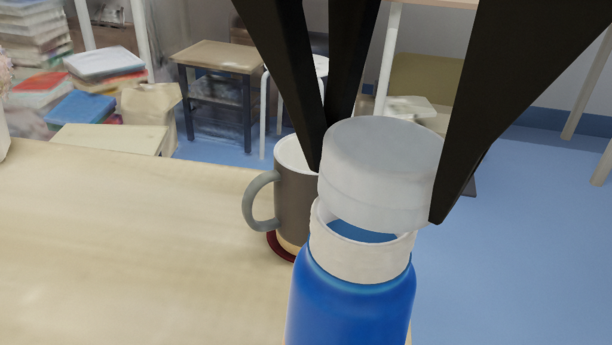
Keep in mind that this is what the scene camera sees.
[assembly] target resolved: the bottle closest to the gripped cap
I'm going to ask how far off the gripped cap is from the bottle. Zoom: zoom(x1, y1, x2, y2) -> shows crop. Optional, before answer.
zoom(270, 110, 470, 310)
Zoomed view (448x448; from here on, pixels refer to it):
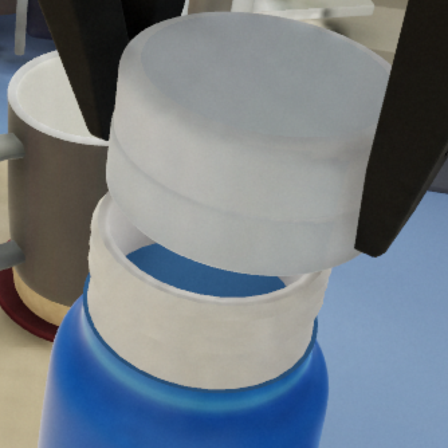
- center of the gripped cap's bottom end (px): (242, 187)
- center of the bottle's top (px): (212, 225)
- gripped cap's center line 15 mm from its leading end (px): (260, 101)
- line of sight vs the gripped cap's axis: 56°
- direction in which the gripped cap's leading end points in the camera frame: [-0.08, 0.84, 0.54]
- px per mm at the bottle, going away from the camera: 4.2
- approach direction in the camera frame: [-0.06, 0.84, 0.54]
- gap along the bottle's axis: 2.7 mm
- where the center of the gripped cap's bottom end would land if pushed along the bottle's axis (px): (239, 202)
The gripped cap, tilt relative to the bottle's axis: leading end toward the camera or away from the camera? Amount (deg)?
toward, 1°
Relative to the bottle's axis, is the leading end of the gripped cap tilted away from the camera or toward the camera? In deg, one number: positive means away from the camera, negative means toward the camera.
-1
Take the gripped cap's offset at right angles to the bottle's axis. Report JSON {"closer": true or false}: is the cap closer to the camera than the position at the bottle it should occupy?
{"closer": false}
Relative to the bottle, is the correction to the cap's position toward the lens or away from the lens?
Toward the lens
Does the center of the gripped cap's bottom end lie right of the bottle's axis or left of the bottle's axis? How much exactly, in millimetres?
right, 3.3 mm
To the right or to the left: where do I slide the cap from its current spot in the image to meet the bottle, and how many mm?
To the left, 3.3 mm
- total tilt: 1°
